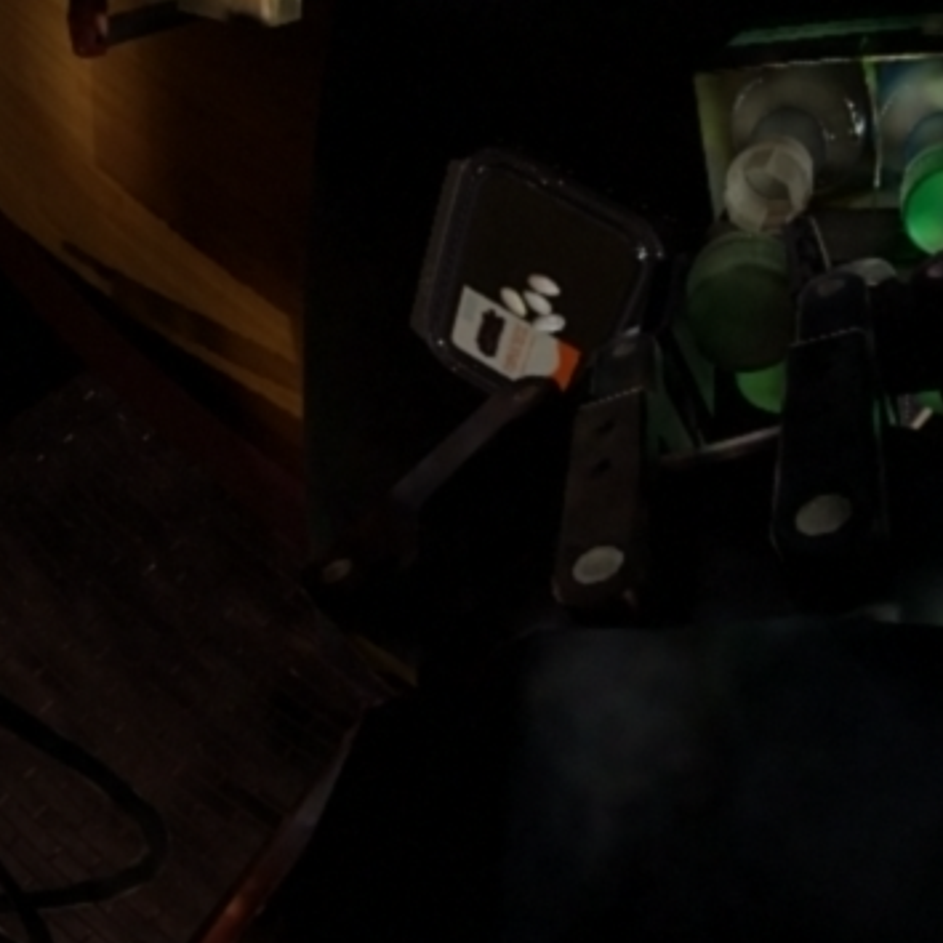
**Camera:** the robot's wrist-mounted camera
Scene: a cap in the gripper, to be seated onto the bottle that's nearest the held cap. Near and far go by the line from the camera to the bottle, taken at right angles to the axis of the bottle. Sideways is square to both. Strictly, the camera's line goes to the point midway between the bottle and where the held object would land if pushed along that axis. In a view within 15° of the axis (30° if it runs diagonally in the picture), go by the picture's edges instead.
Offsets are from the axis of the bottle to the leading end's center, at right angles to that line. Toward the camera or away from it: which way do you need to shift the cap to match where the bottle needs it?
Toward
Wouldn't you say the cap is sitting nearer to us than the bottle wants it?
No
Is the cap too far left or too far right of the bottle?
right
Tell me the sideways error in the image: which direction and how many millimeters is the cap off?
Right, 4.8 mm
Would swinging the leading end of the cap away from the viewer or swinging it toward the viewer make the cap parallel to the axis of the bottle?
Toward
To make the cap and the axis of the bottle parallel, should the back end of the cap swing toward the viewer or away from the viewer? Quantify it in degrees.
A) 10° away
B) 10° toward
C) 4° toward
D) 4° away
A
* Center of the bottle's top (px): (760, 202)
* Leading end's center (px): (745, 282)
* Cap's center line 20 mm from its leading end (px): (745, 322)
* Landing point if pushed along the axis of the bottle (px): (774, 216)
